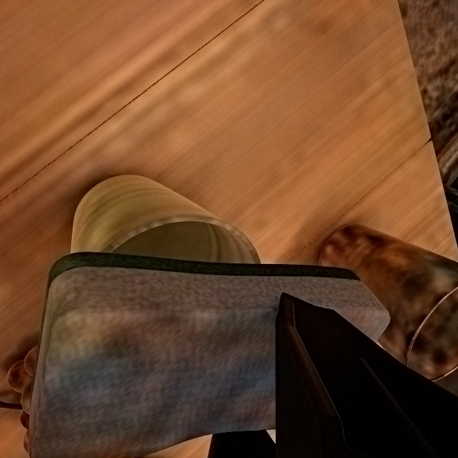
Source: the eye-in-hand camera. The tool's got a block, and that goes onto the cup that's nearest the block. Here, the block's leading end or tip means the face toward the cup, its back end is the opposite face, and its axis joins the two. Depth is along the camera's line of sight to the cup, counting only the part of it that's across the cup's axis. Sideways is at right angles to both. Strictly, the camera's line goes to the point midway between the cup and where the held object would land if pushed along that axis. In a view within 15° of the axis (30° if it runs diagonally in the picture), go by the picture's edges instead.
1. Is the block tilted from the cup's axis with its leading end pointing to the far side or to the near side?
near side
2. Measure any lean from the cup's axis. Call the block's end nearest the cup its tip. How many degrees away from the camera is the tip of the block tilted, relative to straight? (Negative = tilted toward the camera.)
-6°
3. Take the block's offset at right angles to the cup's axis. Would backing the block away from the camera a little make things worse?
Yes
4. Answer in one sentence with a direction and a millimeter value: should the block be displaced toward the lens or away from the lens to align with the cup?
It should be displaced 8.7 mm toward the lens.
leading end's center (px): (206, 331)
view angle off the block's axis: 52 degrees
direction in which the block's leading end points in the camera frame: [-0.35, -0.56, 0.75]
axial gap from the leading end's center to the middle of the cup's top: 10.2 mm
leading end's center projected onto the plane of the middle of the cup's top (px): (196, 315)
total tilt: 10 degrees
